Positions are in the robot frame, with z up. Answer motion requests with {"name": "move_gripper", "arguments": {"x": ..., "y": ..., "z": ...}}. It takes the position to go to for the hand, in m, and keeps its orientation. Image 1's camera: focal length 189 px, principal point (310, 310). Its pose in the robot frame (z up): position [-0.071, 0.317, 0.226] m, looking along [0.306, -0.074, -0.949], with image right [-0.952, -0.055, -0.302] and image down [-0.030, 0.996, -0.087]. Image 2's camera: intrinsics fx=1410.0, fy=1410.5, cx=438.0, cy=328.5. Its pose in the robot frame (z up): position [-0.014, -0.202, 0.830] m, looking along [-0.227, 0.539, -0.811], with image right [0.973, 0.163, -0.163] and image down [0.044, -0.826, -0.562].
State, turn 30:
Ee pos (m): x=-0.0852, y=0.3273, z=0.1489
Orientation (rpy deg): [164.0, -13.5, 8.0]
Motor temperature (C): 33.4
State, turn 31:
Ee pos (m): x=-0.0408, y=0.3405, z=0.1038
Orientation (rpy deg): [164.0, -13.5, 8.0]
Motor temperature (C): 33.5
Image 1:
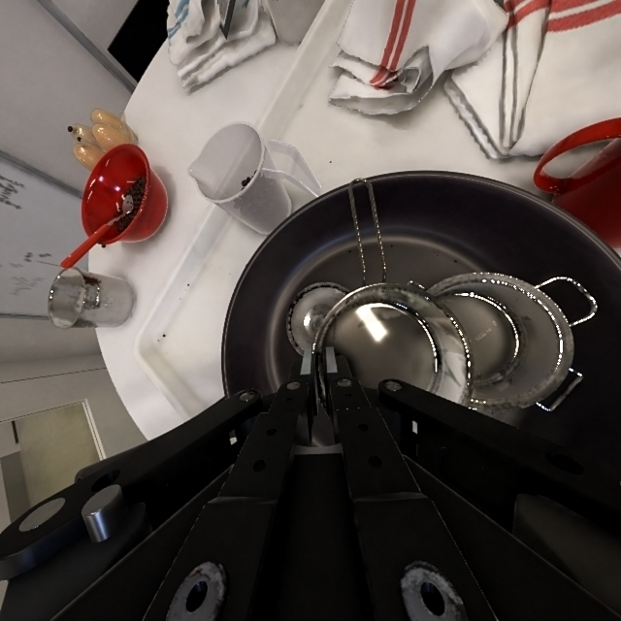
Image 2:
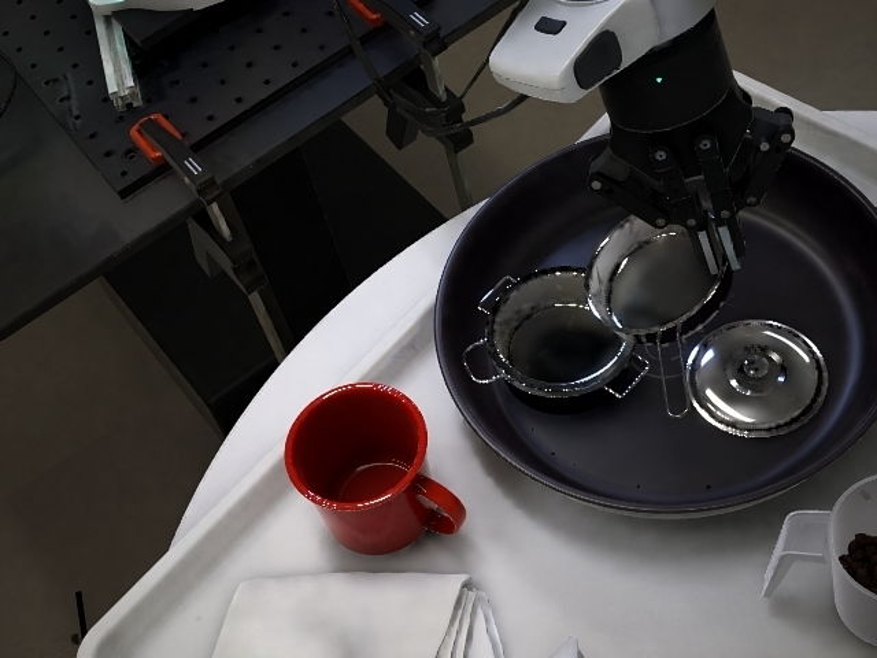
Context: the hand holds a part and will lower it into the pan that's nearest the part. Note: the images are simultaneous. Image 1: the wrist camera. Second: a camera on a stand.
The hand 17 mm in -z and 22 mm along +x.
{"name": "move_gripper", "arguments": {"x": -0.0188, "y": 0.3405, "z": 0.0868}}
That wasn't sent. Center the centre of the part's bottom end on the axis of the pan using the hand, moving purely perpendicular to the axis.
{"name": "move_gripper", "arguments": {"x": -0.0431, "y": 0.3427, "z": 0.1038}}
